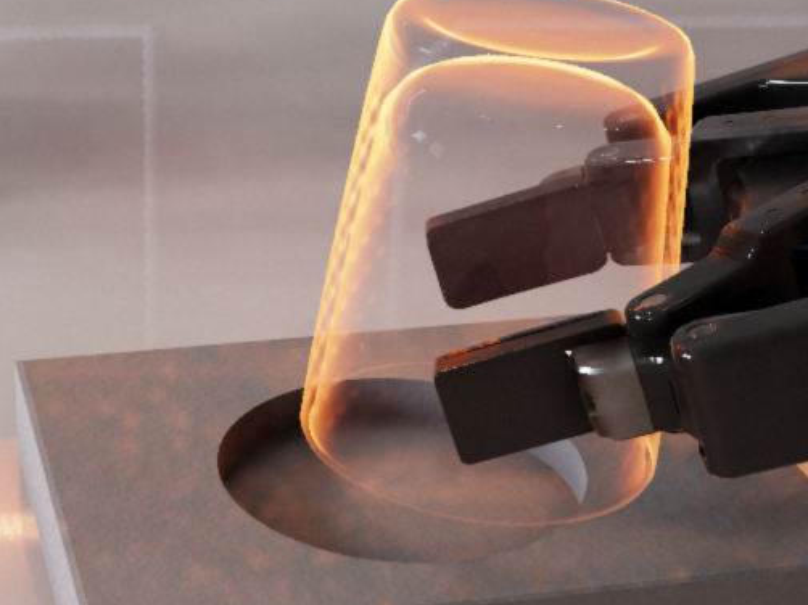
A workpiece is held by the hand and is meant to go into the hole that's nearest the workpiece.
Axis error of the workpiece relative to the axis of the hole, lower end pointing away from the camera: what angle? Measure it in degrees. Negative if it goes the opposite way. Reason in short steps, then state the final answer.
Lower end at (476, 437)
50 mm back along its center line: (509, 225)
If it were straight, that would be at (493, 227)
The difference has a component of 3.6 px away from the camera
At about 1.88 px/mm, that's 3.6 / 1.88 = 1.9 mm
Its rear end leans asin(1.9 / 50) = 2° that way, so its lower end points towards the camera
=> -2

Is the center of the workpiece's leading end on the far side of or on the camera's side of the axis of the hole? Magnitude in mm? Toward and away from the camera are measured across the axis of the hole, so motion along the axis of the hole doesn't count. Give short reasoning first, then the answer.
Lower end at (476, 437), hole at (400, 463)
Gap along the axis ≈ 3.3 mm
Pushed straight in, it lands at (475, 450)
Its miss has a component of 18.4 px away from the camera
Scale that way ≈ 2.26 px/mm
Offset = 18.4 / 2.26 = 8.1 mm
=> far side, 8.1 mm

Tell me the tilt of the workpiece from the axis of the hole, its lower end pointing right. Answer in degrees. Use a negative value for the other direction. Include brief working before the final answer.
Lower end at (476, 437)
50 mm back along its center line: (509, 225)
If it were straight, that would be at (493, 227)
The difference has a component of 15.9 px right
At about 4.86 px/mm, that's 15.9 / 4.86 = 3.3 mm
Its rear end leans asin(3.3 / 50) = 4° that way, so its lower end points left
=> -4

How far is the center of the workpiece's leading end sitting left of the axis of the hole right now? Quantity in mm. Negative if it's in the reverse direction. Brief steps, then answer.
Lower end at (476, 437), hole at (400, 463)
Gap along the axis ≈ 3.3 mm
Pushed straight in, it lands at (475, 450)
Its miss has a component of 73.3 px right
Scale that way ≈ 4.61 px/mm
Offset = 73.3 / 4.61 = 15.9 mm
=> -15.9

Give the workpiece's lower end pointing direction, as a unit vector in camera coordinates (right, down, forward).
[-0.08, 0.90, 0.43]

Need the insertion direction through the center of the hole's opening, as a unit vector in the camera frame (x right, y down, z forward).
[-0.01, 0.89, 0.46]
